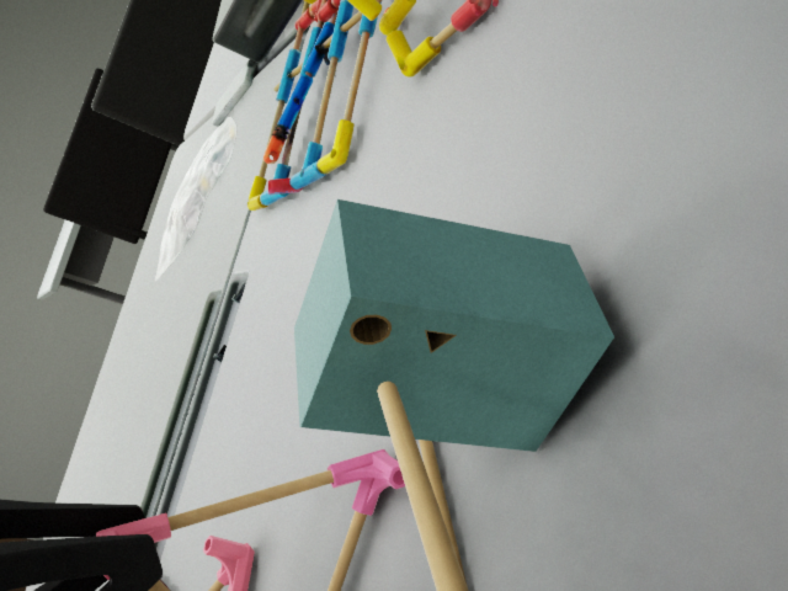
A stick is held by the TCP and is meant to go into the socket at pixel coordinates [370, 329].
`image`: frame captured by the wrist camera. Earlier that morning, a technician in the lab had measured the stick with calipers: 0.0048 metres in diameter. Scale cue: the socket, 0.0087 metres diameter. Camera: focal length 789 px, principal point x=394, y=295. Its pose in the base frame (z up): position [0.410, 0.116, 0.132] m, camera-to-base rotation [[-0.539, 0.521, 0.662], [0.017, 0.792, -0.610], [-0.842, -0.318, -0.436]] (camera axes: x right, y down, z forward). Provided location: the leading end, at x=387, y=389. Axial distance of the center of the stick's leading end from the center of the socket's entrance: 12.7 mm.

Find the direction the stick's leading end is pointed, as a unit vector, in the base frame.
[0.51, -0.84, -0.16]
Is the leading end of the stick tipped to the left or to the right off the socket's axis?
Left
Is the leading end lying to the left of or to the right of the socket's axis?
Right
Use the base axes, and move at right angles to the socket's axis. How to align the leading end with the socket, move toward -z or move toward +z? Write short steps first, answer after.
Move to the right ≈ -1.5 mm, along [-0.60, -0.13, -0.79]
Move further from the camera ≈ -8.0 mm, along [0.77, 0.17, -0.61]
z: -1.5 × -0.79 + -8.0 × -0.61 = 6.1 mm
=> +z
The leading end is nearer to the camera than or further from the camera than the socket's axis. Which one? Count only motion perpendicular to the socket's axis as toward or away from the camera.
Further
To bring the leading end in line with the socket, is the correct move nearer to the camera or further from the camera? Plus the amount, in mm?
8.0 mm nearer
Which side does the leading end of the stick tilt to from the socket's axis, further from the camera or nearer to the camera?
Further
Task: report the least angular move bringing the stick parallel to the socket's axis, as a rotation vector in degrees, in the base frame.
[-9, -2, -19]
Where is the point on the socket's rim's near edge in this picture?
x=368, y=317
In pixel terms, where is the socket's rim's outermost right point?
x=388, y=326
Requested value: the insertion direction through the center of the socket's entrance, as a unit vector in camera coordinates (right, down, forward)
[-0.13, -0.66, 0.74]
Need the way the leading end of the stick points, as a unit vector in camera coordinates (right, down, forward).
[-0.16, -0.35, 0.92]
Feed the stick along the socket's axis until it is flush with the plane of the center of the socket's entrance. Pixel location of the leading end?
x=380, y=351
